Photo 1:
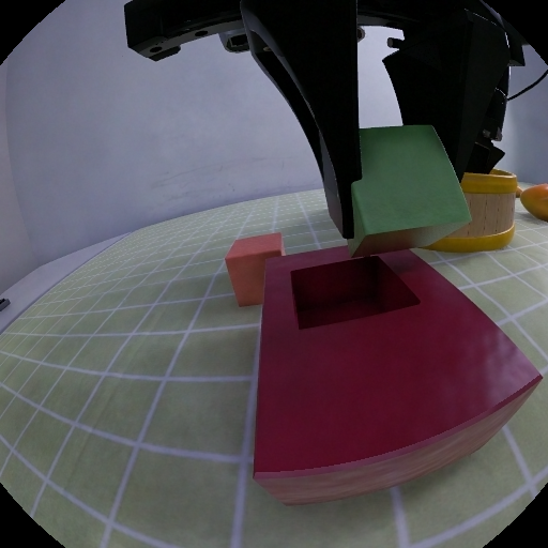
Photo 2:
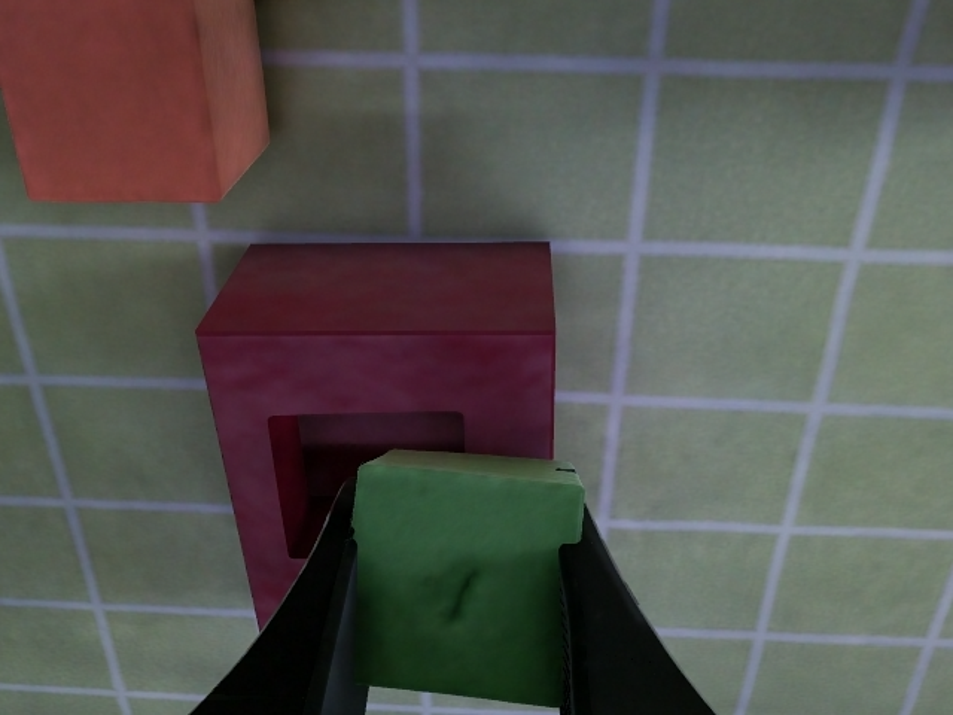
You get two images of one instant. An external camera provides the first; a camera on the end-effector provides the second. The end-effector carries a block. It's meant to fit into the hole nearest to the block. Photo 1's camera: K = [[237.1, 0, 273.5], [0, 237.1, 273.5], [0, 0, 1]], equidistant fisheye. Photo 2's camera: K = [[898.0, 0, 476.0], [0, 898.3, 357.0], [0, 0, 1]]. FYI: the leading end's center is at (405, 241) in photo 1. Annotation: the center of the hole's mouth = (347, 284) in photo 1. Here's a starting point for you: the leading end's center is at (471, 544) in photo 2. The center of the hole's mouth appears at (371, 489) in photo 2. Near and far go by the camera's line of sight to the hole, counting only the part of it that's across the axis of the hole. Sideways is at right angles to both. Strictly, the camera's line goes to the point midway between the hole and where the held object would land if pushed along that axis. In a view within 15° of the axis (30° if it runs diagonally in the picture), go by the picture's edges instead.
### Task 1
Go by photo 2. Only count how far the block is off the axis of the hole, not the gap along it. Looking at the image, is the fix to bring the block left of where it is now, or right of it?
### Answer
The fix is to bring it left.

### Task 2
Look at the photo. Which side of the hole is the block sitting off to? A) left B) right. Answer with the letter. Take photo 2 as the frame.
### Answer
B

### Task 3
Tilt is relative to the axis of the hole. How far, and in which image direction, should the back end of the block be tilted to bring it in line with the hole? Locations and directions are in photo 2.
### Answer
5° to the right

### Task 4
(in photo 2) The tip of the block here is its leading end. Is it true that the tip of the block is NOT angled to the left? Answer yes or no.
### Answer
yes

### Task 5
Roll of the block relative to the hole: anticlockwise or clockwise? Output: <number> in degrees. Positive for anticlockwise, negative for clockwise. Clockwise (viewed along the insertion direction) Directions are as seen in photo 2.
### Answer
-6

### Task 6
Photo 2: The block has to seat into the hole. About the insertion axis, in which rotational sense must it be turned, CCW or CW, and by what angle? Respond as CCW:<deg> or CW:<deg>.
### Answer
CCW:6

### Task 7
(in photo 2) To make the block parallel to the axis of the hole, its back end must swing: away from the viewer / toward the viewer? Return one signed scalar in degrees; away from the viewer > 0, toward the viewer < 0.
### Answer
34

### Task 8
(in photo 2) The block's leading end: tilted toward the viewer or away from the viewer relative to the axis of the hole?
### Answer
Away

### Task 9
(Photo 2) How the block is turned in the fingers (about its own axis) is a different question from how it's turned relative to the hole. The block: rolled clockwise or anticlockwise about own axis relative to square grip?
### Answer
Clockwise

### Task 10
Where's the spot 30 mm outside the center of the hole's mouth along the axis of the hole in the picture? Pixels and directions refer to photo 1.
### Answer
(340, 196)

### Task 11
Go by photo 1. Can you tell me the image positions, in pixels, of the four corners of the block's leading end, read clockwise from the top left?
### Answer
(365, 235), (474, 219), (428, 245), (349, 259)

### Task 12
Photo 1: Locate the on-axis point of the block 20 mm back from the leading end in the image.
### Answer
(389, 186)

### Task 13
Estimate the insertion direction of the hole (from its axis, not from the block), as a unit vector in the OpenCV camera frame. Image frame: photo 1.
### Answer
[0.18, 0.88, 0.44]

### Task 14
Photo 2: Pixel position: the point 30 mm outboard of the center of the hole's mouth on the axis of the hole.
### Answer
(346, 600)

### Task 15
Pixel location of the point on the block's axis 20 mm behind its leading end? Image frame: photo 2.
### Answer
(466, 563)

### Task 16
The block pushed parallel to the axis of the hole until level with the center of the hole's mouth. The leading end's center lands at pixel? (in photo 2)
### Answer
(474, 499)

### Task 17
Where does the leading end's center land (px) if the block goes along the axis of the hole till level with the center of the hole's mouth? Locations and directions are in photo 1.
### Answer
(403, 277)

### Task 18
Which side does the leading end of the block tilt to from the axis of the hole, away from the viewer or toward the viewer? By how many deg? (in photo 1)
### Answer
32 deg toward

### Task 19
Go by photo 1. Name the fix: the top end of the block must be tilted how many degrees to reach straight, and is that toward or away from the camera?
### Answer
32 degrees toward the camera
